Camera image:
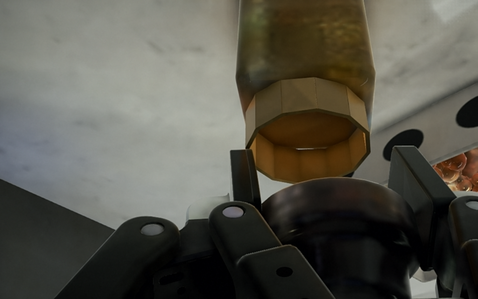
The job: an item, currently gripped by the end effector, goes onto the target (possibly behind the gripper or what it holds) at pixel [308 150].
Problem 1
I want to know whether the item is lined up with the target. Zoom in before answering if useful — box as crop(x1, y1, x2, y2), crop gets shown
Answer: crop(208, 29, 478, 299)
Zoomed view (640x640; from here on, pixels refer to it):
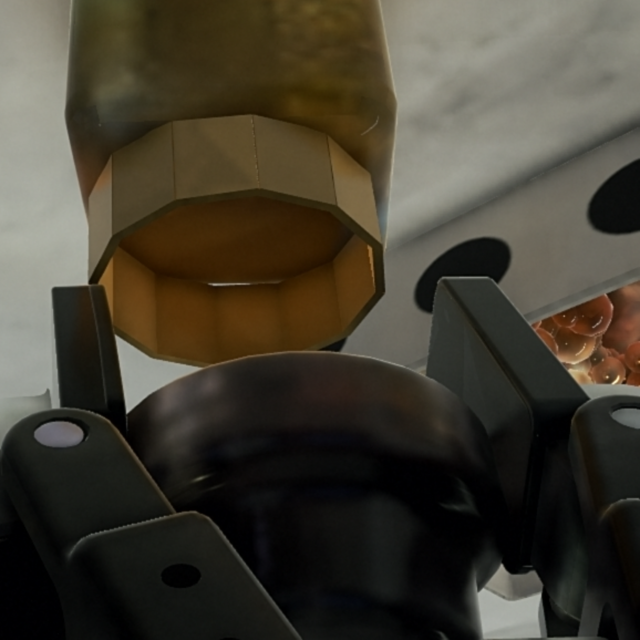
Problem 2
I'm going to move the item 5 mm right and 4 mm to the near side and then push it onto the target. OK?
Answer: No. That move goes the wrong way. Tilt the item's rear end 7° to the far side, pivoting on its leading end. Move the item 5 mm left and 4 mm to the near side. Then push it straight on.
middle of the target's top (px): [237, 287]
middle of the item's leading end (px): [289, 459]
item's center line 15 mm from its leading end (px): [301, 566]
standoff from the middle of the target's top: 24 mm
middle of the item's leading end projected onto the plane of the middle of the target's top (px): [273, 300]
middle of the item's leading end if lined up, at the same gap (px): [249, 446]
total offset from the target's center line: 6 mm
